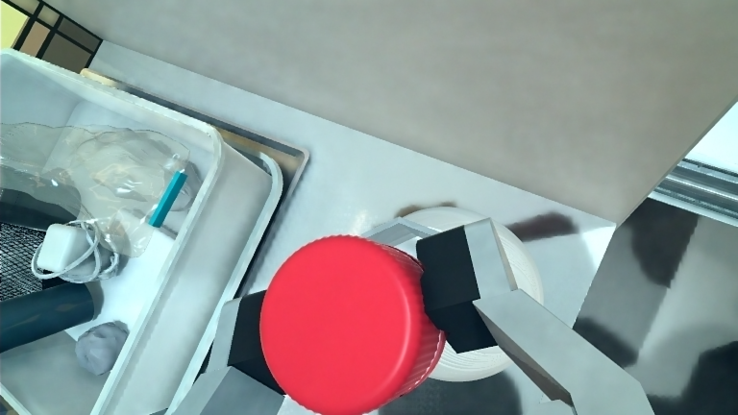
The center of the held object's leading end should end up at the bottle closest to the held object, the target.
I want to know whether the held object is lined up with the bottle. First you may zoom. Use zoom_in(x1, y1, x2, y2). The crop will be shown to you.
zoom_in(260, 115, 560, 415)
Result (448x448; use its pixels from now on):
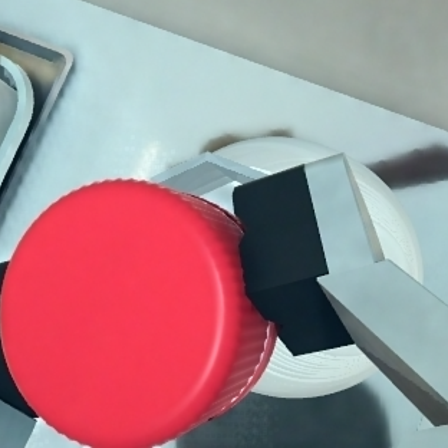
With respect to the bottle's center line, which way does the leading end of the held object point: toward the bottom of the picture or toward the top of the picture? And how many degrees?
1° up
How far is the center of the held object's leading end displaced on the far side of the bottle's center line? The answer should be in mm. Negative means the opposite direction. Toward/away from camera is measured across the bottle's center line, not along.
2.7
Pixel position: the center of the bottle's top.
[205, 237]
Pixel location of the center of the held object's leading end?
[169, 304]
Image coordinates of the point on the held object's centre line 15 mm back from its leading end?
[128, 307]
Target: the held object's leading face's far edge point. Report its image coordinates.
[73, 287]
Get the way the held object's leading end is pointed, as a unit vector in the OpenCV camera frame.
[0.34, 0.21, 0.91]
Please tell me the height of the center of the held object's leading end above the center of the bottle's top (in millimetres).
3.9
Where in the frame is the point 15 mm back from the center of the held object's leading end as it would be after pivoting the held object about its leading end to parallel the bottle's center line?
[129, 305]
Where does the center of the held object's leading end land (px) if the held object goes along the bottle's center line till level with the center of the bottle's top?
[178, 304]
